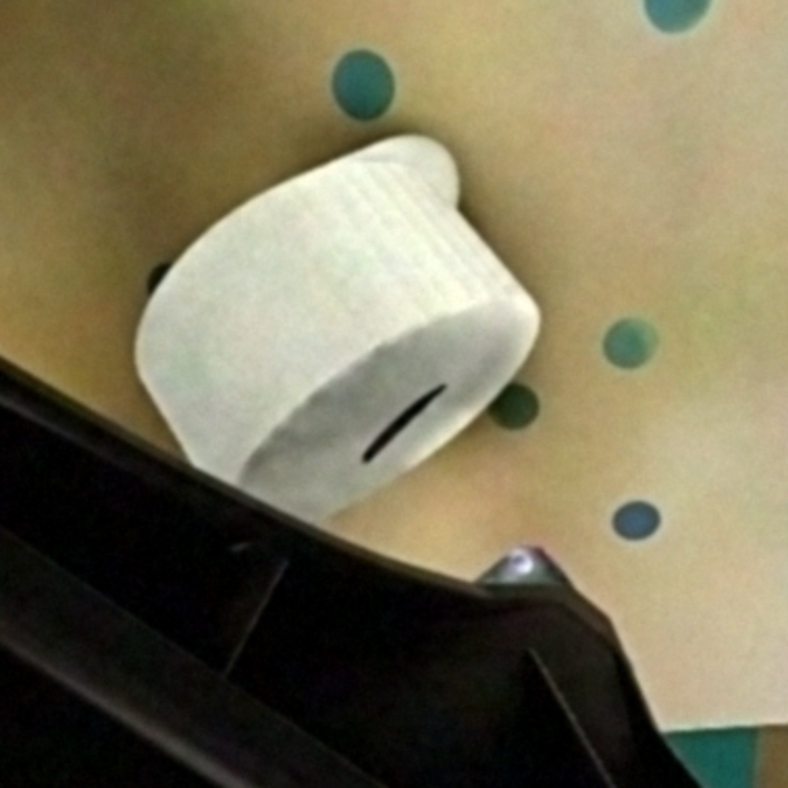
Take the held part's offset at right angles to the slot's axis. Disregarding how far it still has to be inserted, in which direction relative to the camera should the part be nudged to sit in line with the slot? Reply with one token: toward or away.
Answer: toward
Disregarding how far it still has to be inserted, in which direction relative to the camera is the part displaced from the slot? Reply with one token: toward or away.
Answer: away
